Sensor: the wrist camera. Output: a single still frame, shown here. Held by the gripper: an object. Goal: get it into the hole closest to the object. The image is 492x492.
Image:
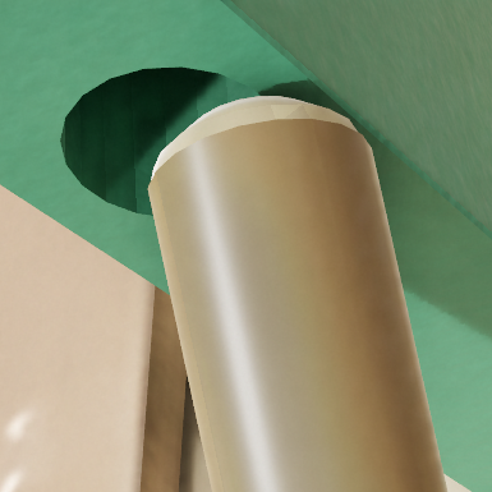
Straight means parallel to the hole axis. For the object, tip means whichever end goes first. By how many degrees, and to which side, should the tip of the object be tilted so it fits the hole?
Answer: 8° to the right

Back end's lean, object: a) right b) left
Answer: a

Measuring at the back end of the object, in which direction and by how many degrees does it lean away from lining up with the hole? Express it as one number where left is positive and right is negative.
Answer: -8°

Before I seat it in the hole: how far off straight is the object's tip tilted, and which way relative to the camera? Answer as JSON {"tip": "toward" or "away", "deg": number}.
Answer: {"tip": "toward", "deg": 13}

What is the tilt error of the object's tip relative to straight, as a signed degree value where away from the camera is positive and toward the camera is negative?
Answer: -13°

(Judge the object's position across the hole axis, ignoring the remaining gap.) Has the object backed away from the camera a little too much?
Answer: No

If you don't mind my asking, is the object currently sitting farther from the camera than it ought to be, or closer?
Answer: closer

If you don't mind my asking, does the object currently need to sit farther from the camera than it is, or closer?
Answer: farther

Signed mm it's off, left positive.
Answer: -7.7 mm

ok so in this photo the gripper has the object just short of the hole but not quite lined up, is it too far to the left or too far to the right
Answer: too far to the right
